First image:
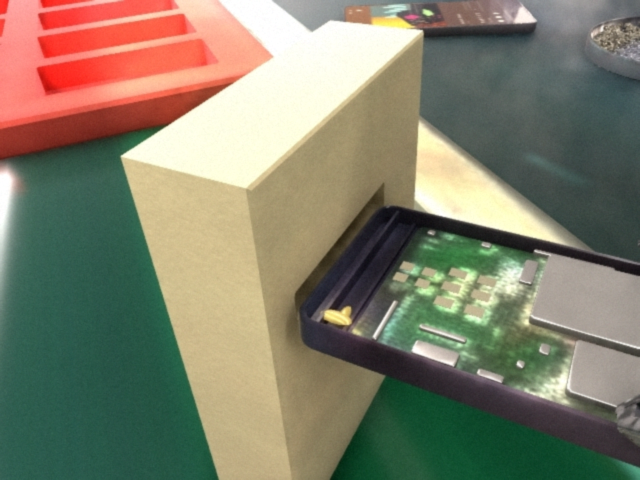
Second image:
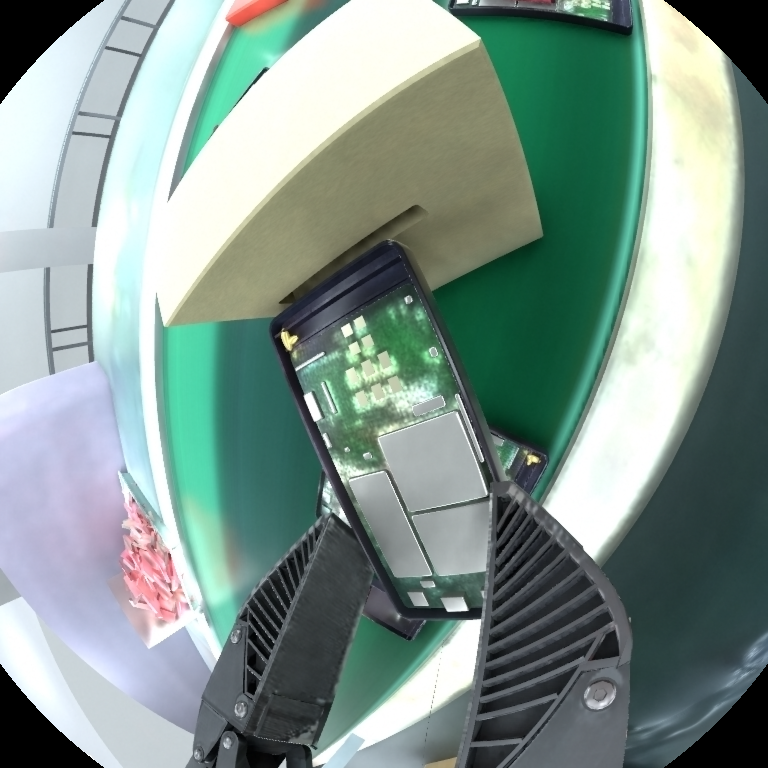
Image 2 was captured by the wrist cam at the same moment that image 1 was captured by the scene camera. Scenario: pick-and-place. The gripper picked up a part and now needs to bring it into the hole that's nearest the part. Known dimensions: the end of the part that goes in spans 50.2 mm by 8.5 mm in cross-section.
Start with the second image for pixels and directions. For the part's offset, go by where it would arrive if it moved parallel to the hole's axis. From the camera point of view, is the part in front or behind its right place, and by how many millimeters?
Behind, 4 mm
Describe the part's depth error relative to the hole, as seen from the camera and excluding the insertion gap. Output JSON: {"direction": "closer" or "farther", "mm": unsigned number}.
{"direction": "farther", "mm": 4}
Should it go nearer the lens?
Yes
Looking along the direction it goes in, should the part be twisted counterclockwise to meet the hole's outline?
Yes.
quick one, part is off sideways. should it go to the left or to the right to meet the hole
to the right
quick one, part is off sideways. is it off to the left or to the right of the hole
to the left
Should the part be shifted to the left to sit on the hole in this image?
No
